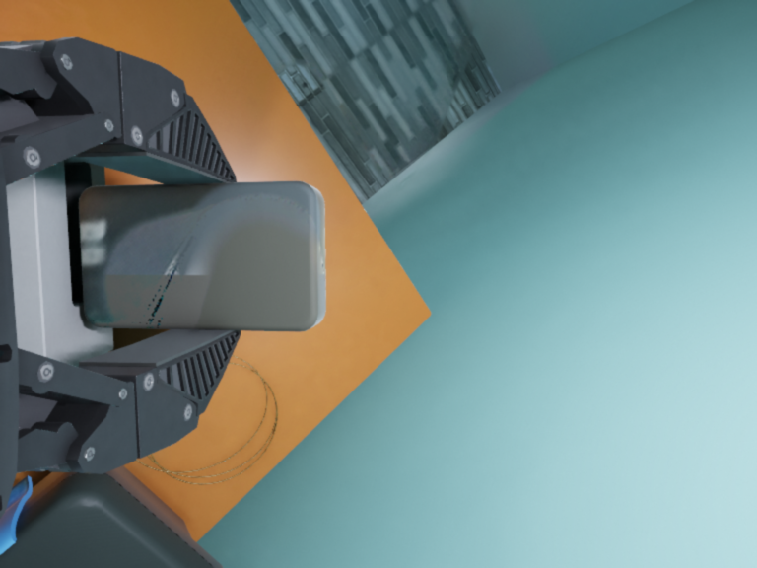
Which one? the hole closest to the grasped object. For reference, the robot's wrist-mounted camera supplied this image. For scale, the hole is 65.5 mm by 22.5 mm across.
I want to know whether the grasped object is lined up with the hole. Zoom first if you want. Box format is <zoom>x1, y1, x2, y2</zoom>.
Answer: <zoom>20, 10, 450, 440</zoom>
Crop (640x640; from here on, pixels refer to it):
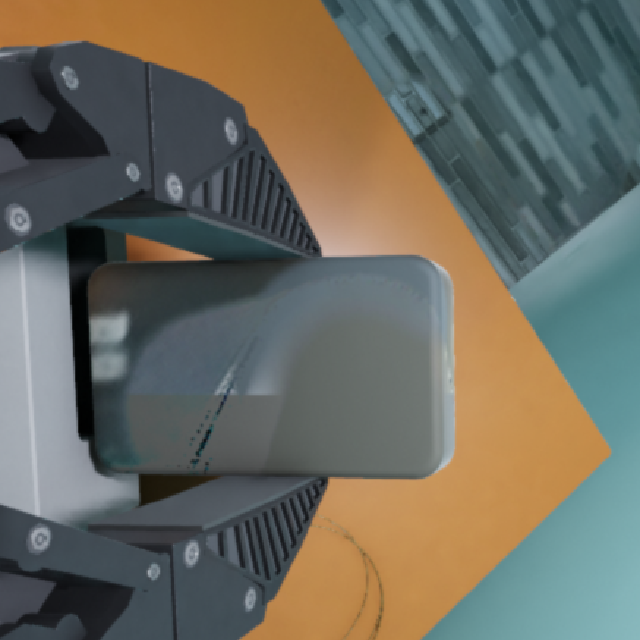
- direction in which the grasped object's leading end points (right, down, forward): [-0.99, -0.01, 0.13]
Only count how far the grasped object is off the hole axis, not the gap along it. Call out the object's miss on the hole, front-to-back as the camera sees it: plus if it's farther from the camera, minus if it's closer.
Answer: -2 mm
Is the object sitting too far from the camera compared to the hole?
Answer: No
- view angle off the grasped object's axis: 50°
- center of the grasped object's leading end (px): [110, 368]
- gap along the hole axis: 5 mm
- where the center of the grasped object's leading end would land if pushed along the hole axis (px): [91, 369]
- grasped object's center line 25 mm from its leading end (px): [186, 368]
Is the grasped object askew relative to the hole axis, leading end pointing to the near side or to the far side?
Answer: far side
